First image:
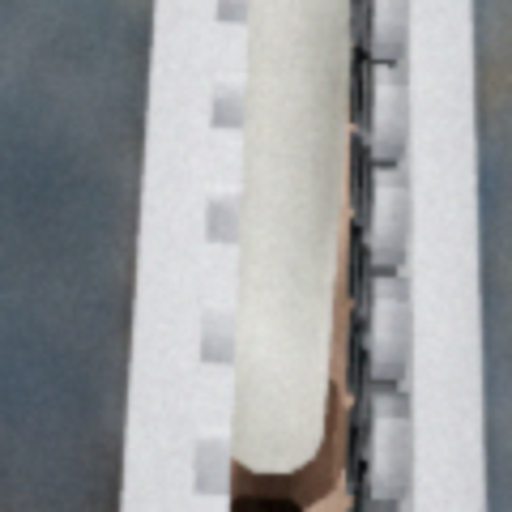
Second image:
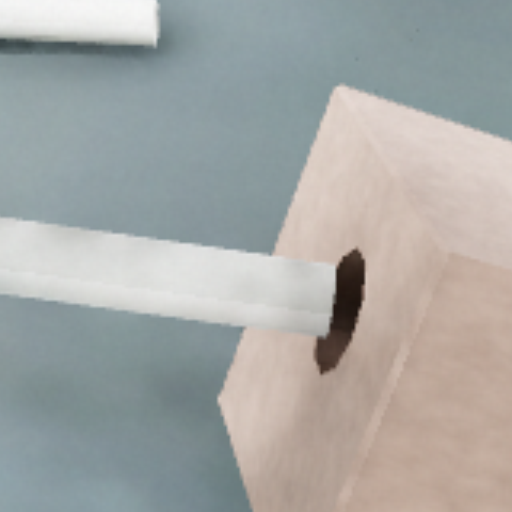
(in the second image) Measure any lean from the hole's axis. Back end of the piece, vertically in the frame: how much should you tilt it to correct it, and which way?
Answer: 8°, up

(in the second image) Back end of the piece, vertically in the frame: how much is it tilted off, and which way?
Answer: 8°, down

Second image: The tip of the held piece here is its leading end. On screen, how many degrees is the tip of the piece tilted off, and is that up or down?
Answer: 8°, up

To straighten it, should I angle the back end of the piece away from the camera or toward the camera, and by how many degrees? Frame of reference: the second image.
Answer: Toward the camera, 14 degrees

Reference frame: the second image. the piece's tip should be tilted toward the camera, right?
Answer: no
